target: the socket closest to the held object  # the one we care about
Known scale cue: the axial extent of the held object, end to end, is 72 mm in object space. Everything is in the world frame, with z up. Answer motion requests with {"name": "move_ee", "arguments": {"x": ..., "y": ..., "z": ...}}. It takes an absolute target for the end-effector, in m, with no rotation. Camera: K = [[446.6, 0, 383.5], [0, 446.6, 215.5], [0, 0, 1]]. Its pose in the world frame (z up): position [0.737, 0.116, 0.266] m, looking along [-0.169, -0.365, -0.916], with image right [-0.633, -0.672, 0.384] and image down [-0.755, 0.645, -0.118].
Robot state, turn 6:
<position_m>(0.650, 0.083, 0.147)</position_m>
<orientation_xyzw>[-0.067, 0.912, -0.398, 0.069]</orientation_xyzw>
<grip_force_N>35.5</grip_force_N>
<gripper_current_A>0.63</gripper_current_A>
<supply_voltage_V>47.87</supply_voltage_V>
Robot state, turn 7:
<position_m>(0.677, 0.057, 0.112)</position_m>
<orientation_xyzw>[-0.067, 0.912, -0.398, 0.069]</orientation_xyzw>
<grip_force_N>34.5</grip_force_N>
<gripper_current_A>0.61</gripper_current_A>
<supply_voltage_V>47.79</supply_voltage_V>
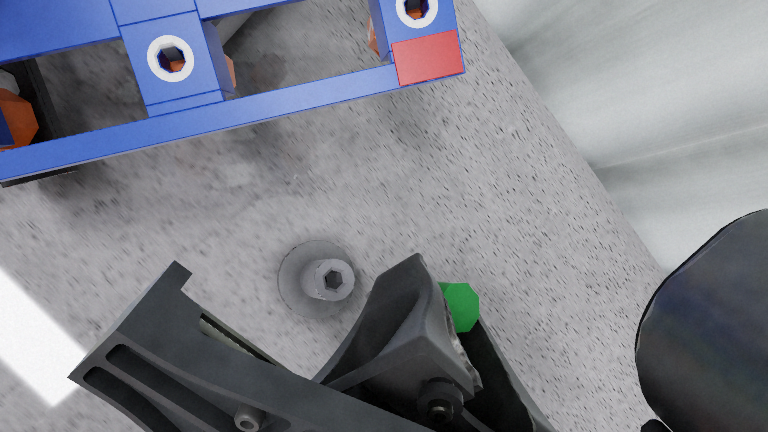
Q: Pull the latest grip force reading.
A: 34.5 N

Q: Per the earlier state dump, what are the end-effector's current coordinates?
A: (0.677, 0.057, 0.112)

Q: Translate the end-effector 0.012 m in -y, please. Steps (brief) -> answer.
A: Now at (0.677, 0.057, 0.112)
Move by (0.000, -0.012, 0.000)
x: 0.677 + 0.000 = 0.677
y: 0.057 - 0.012 = 0.045
z: 0.112 + 0.000 = 0.112
Answer: {"name": "move_ee", "arguments": {"x": 0.677, "y": 0.045, "z": 0.112}}

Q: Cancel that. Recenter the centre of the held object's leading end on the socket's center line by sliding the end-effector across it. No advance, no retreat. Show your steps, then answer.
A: Now at (0.677, 0.057, 0.112)
Move by (0.011, 0.001, 0.000)
x: 0.677 + 0.011 = 0.688
y: 0.057 + 0.001 = 0.058
z: 0.112 + 0.000 = 0.112
Answer: {"name": "move_ee", "arguments": {"x": 0.688, "y": 0.058, "z": 0.112}}
